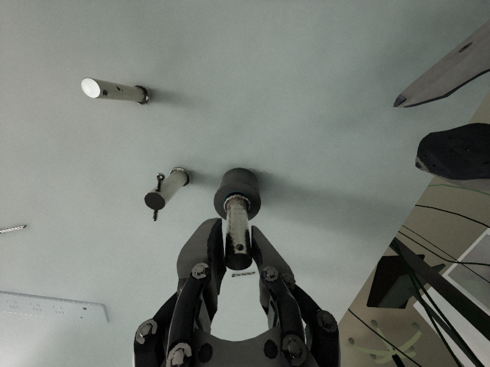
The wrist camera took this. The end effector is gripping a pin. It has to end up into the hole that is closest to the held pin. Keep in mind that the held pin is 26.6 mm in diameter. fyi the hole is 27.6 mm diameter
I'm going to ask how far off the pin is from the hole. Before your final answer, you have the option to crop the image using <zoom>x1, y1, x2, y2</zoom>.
<zoom>180, 150, 310, 280</zoom>
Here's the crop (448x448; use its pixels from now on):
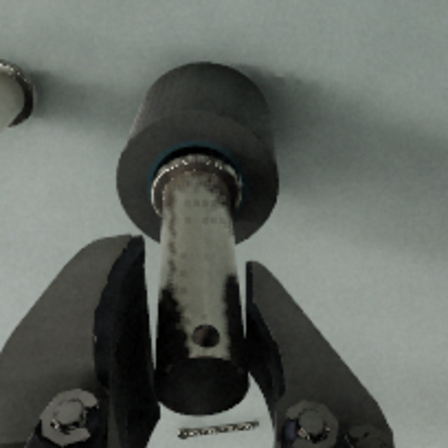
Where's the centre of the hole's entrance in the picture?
[197, 186]
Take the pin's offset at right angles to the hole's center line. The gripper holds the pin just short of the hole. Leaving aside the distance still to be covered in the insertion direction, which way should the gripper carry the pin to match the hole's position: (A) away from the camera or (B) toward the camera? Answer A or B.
A
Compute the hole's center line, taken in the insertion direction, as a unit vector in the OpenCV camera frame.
[0.02, -0.40, 0.92]
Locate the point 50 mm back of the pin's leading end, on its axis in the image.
[200, 328]
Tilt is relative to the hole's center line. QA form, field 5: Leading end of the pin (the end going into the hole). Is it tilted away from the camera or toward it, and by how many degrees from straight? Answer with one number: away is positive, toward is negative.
-6.6°
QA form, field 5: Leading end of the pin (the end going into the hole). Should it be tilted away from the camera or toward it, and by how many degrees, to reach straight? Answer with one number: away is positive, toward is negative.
6.6°
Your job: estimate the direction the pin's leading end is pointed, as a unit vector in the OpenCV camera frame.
[-0.06, -0.51, 0.86]
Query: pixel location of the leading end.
[196, 190]
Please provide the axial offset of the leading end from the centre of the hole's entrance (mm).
5.5 mm
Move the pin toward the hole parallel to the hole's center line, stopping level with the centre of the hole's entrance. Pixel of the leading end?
[197, 181]
